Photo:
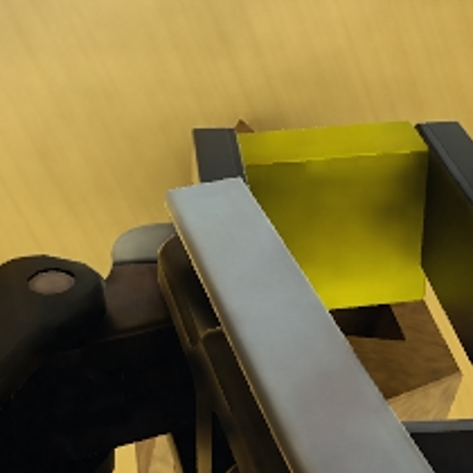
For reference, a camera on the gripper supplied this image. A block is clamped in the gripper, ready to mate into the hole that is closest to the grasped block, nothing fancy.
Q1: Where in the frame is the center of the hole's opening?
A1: [306, 308]
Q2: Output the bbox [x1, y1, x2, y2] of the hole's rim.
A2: [209, 277, 407, 341]
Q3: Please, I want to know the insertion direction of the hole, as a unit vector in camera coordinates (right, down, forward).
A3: [-0.18, 0.88, 0.44]
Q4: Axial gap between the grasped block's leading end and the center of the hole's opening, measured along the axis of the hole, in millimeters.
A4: 9 mm
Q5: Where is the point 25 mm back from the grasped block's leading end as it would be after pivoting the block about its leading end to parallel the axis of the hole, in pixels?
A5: [358, 158]
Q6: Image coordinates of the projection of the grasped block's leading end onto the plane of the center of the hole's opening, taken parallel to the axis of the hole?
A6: [306, 335]
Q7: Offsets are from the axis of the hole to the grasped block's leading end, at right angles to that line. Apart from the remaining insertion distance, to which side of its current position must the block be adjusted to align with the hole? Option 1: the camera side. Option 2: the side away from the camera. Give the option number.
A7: 2
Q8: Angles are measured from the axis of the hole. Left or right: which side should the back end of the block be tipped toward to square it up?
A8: Right
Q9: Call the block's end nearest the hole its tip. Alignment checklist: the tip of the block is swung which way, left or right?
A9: right
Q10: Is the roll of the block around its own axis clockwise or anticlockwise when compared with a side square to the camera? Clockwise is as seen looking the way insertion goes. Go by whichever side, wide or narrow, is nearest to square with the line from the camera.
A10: anticlockwise
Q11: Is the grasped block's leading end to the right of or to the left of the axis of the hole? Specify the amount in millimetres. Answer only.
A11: right, 1 mm
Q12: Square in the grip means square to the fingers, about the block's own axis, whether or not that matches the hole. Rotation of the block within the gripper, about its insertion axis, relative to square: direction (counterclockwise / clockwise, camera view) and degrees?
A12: counterclockwise, 6°
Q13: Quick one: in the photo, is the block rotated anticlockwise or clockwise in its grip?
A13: It's rotated anticlockwise in its grip.
